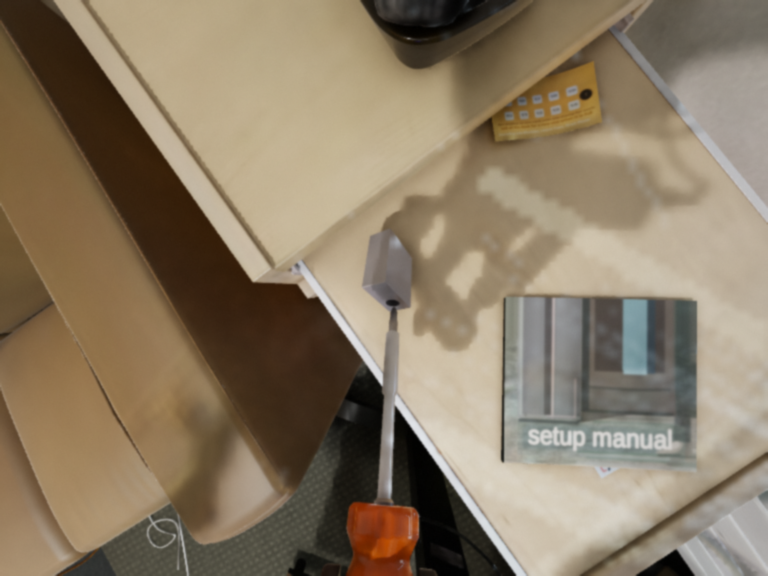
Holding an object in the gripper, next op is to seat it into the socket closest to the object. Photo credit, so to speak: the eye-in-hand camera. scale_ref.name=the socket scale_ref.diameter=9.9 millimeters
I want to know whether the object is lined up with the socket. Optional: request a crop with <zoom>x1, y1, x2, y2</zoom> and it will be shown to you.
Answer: <zoom>350, 280, 450, 380</zoom>
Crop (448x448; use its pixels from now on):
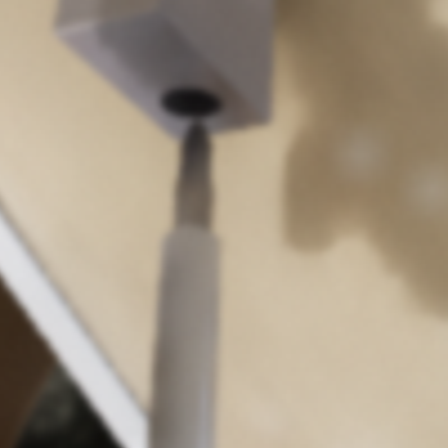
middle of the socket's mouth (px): [190, 103]
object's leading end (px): [197, 124]
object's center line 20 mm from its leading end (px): [192, 231]
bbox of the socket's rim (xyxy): [160, 88, 221, 118]
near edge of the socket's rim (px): [191, 88]
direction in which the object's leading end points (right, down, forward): [0.07, -0.74, 0.66]
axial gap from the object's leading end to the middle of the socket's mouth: 1.5 mm
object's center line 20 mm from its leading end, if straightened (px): [189, 241]
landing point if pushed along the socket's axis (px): [198, 116]
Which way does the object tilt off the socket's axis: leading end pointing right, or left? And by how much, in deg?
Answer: 1 degree left
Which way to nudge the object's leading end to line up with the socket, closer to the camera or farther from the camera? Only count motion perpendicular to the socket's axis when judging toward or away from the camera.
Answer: closer
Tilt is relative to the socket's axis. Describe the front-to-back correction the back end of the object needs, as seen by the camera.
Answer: Leaning away from the camera
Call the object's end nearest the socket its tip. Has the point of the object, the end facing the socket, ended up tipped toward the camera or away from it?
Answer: Away from it
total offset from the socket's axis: 4.5 mm
